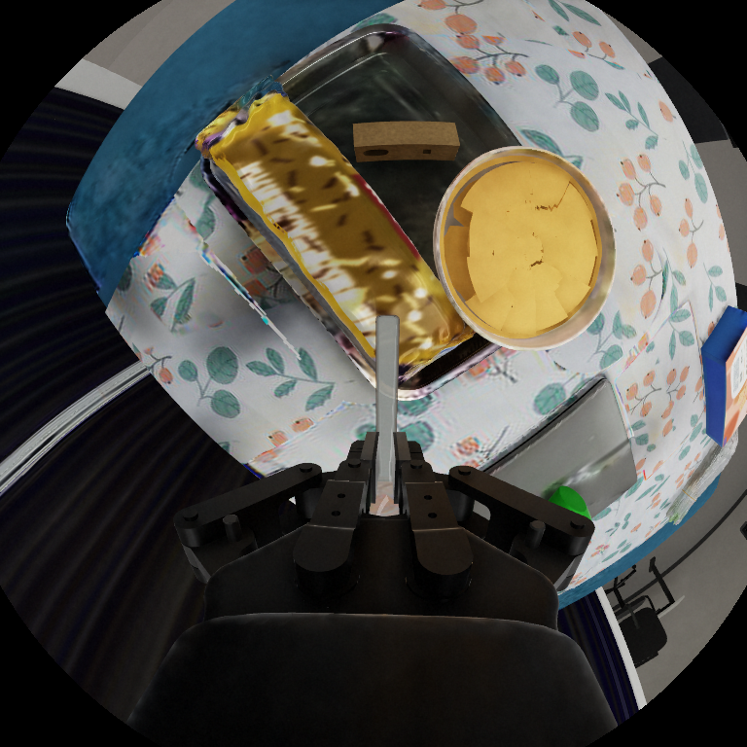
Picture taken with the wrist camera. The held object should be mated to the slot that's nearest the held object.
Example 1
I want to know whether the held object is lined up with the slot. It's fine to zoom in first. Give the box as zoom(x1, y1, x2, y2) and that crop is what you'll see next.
zoom(190, 20, 620, 450)
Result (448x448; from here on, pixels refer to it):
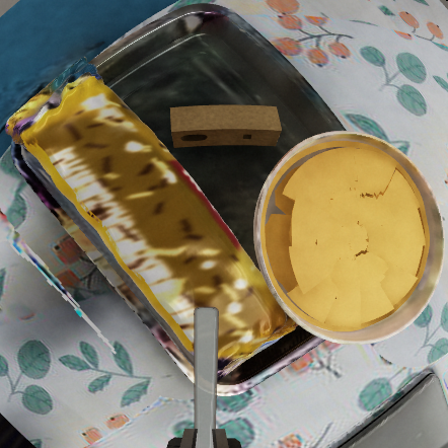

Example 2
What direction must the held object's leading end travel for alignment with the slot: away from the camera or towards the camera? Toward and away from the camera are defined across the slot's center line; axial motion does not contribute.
away

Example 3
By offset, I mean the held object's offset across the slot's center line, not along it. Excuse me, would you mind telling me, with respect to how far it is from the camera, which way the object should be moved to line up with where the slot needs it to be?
Farther from the camera

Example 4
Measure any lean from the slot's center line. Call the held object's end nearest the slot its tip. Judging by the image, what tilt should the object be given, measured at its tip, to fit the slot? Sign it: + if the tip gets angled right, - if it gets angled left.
-4°

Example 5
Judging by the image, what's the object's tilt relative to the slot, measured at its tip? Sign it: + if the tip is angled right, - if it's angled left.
4°

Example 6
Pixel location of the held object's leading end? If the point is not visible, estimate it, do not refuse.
x=206, y=306

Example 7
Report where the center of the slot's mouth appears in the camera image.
x=194, y=137

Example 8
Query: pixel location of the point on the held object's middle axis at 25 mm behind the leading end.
x=205, y=358

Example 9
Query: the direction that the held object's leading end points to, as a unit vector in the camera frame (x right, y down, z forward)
[0.01, -1.00, -0.10]

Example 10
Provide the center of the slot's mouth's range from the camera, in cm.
19.1 cm

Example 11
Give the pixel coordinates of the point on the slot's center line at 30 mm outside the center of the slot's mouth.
x=197, y=180

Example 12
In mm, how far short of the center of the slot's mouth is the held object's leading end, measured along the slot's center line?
100.6 mm

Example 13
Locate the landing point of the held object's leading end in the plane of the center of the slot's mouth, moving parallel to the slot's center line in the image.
x=193, y=132
